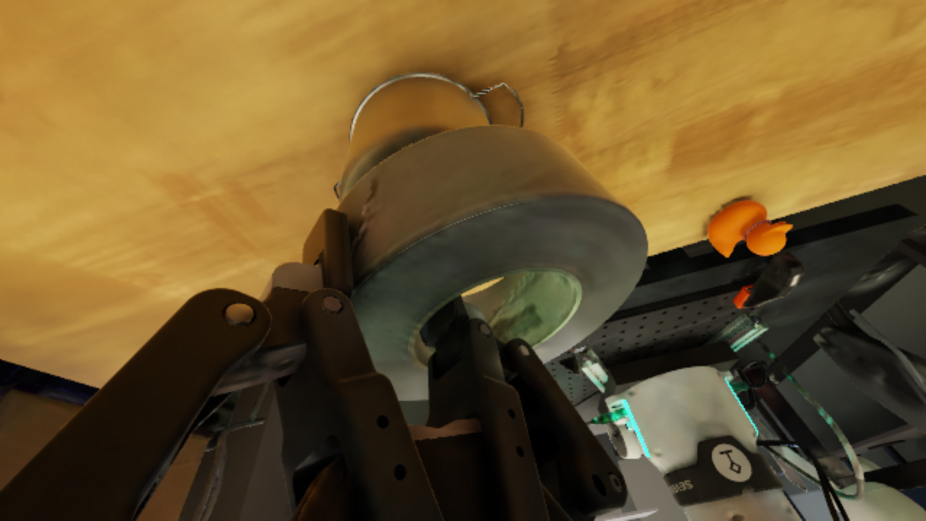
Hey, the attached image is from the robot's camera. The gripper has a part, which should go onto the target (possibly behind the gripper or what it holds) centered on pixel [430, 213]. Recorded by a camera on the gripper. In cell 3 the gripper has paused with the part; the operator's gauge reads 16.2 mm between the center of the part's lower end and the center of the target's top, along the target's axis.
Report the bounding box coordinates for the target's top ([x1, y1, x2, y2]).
[339, 130, 512, 270]

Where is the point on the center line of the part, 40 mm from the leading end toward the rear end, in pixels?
(493, 317)

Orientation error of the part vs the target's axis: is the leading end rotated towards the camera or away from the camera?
Towards

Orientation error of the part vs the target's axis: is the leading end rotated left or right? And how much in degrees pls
Left, 10 degrees

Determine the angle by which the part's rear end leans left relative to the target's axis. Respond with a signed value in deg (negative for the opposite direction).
-10

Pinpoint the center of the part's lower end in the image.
(466, 255)

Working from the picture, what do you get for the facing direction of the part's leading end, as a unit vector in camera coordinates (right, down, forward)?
[-0.30, -0.71, 0.63]

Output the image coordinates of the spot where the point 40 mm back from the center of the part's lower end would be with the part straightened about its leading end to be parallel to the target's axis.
(478, 318)

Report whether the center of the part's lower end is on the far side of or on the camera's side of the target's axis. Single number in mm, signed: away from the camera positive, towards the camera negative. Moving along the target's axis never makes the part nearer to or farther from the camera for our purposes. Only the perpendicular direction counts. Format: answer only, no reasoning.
18.2

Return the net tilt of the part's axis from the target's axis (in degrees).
10 degrees
